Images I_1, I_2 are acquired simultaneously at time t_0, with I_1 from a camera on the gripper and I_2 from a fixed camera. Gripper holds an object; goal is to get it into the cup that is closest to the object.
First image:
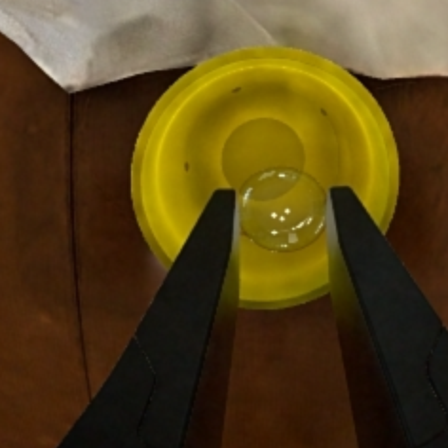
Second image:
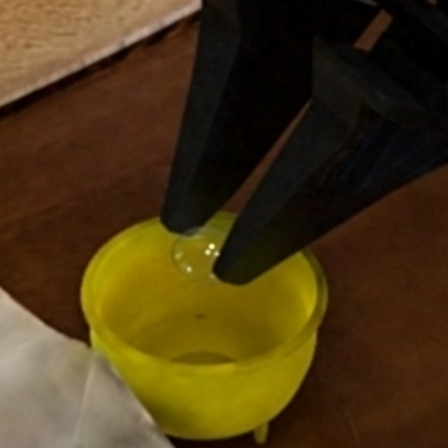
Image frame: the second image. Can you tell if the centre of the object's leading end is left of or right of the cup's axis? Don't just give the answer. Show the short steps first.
Leading end at (207, 265), cup at (203, 288)
Gap along the axis ≈ 3.7 mm
Pushed straight in, it lands at (207, 276)
Its miss has a component of 3.8 px right
Scale that way ≈ 4.1 px/mm
Offset = 3.8 / 4.1 = 0.9 mm
Answer: Right

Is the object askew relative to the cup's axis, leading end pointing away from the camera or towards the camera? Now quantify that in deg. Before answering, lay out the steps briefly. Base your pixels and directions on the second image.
If it were straight, the object would be seen about 48° from end-on
It's seen about 55° from end-on
Its rear end leans 55 - 48 = 7° away from the camera, so its leading end points towards the camera
Answer: Towards, 7°

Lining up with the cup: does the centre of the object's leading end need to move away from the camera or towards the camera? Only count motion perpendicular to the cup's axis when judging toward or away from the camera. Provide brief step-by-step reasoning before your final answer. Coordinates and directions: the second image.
The second image: leading end at (207, 265), cup at (203, 288)
The first image: leading end at (281, 204), cup at (266, 186)
Let g be the gap along the axis, d the offset away from the second image's camera, and s the offset to the right in the second image
s ≈ 0.9 mm
In the second image it looks 5.7 mm out along the axis: 0.74 g + 0.68 d = 5.7
In the first image it looks 2.6 mm across the axis (right is positive): 0.75 d - 0.67 s = 2.6
Solving: g = 3.8 mm, d = 4.3 mm
Answer: Towards

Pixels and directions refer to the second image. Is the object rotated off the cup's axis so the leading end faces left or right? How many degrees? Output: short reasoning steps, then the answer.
Leading end at (207, 265)
10 mm back along its center line: (212, 232)
If it were straight, that would be at (207, 235)
The difference has a component of 5.2 px right
At about 4.12 px/mm, that's 5.2 / 4.12 = 1.3 mm
Its rear end leans asin(1.3 / 10) = 7° that way, so its leading end points left
Answer: Left, 7°
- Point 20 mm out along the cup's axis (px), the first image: (269, 210)
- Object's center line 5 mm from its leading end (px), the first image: (283, 215)
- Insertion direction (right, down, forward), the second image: [0.05, 0.77, 0.63]
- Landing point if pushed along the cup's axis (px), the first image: (280, 200)

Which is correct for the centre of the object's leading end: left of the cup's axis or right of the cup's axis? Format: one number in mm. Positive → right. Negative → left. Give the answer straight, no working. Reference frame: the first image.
3.0
